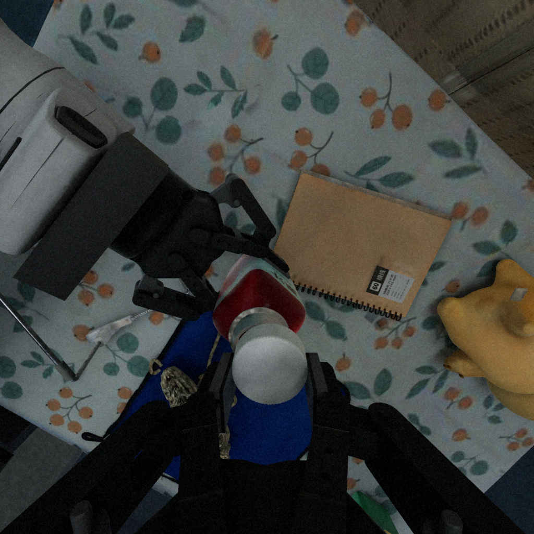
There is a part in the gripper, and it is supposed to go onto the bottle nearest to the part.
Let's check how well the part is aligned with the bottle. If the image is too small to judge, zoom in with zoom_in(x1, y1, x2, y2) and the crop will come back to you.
zoom_in(190, 270, 330, 410)
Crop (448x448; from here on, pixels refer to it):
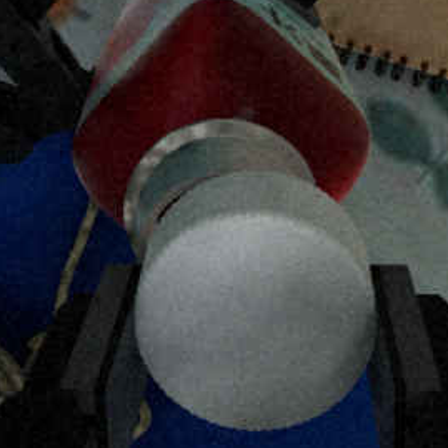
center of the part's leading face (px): (256, 274)
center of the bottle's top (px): (222, 254)
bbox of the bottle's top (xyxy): [135, 174, 308, 331]
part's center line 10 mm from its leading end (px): (255, 305)
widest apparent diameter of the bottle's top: 175 px
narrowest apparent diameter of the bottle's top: 157 px
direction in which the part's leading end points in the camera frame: [0.03, -0.21, 0.98]
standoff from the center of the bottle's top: 8 mm
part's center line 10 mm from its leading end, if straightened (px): (259, 306)
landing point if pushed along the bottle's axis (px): (255, 253)
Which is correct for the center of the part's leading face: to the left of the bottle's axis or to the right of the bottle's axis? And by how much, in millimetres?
right, 6 mm
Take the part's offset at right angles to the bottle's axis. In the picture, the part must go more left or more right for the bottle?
More left
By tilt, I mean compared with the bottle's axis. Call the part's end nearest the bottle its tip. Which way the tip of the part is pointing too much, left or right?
It points too much to the right.
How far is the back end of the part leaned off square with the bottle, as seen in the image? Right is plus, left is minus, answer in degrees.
-3°
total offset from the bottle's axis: 6 mm
